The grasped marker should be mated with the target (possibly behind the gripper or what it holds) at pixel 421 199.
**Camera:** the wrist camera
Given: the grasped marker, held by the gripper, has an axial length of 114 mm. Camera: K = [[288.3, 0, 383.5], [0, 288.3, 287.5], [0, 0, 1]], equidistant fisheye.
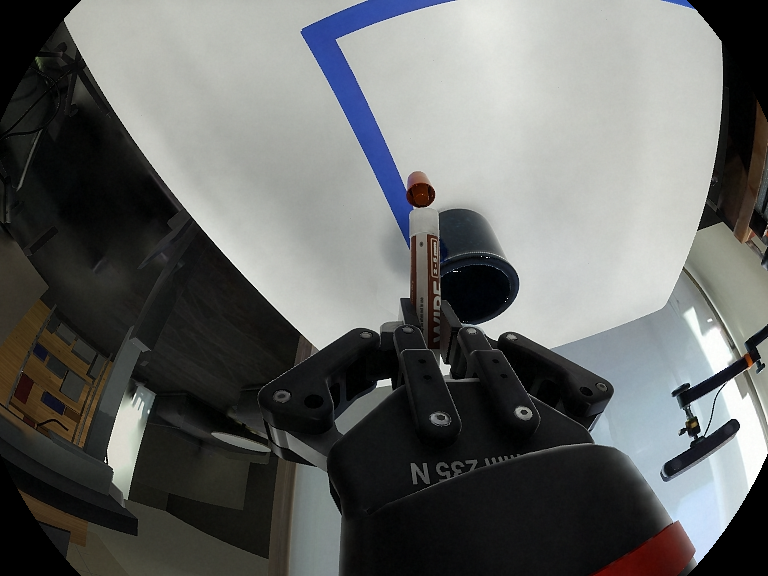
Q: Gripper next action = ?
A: Swing the grasped marker's back end 8 degrees to the right and 31 degrees nearer to the camera, pivoting on its leading end. Shift the grasped marker 7 mm nearer to the camera. Then push it straight on.

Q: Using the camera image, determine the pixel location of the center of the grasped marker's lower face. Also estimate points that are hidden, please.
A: (423, 213)

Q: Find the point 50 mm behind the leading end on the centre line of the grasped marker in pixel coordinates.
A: (425, 293)

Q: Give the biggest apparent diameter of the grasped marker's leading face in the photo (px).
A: 29 px

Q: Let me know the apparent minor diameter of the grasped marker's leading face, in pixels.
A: 12 px

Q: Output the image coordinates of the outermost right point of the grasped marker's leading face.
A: (438, 213)

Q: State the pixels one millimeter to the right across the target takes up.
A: 1.6

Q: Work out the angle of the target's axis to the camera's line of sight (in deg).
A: 30 degrees

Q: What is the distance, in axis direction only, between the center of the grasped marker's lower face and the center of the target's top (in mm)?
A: 6 mm

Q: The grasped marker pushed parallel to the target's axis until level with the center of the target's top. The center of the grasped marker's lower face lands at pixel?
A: (423, 209)

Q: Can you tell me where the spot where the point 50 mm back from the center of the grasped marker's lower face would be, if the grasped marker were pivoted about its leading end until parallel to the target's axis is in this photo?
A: (433, 268)
